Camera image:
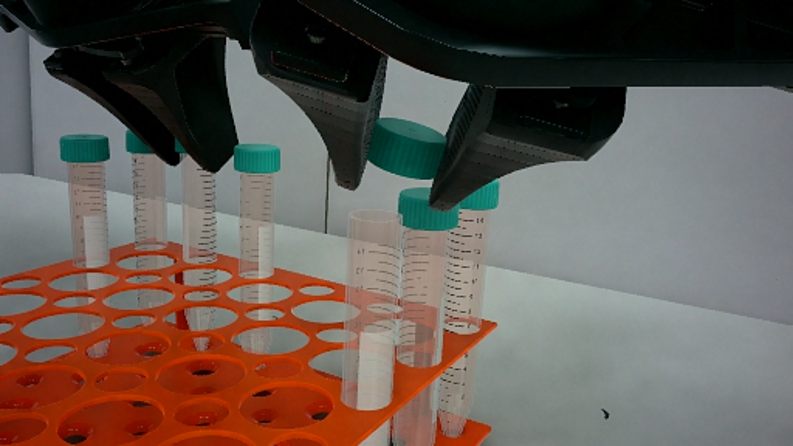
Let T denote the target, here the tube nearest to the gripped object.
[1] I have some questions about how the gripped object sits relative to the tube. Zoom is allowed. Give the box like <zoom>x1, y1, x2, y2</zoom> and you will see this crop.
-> <zoom>290, 90, 480, 280</zoom>
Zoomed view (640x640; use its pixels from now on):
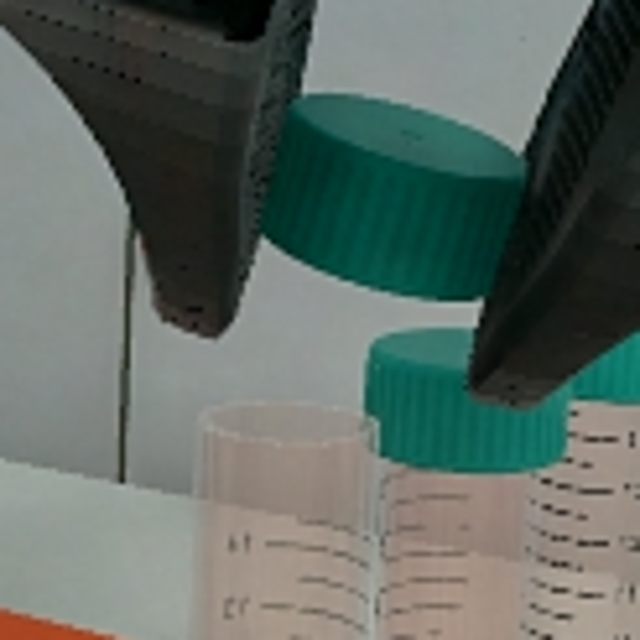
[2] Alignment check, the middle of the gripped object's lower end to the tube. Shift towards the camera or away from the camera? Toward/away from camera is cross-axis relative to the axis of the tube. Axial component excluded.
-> Away
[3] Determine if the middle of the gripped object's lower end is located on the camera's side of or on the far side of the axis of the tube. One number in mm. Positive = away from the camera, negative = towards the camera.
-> -11.9
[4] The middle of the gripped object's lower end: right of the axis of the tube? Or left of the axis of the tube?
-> Right
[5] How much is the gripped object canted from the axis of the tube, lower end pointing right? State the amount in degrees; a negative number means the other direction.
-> -12
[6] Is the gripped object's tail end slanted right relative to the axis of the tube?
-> Yes
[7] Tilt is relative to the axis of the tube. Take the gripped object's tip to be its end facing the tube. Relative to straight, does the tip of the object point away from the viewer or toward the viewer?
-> away
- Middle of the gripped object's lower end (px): [377, 252]
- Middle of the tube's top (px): [288, 420]
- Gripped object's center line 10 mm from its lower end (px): [409, 140]
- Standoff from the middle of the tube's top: 17.8 mm
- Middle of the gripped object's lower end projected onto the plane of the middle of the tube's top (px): [367, 457]
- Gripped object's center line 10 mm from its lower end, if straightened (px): [383, 133]
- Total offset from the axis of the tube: 13.8 mm
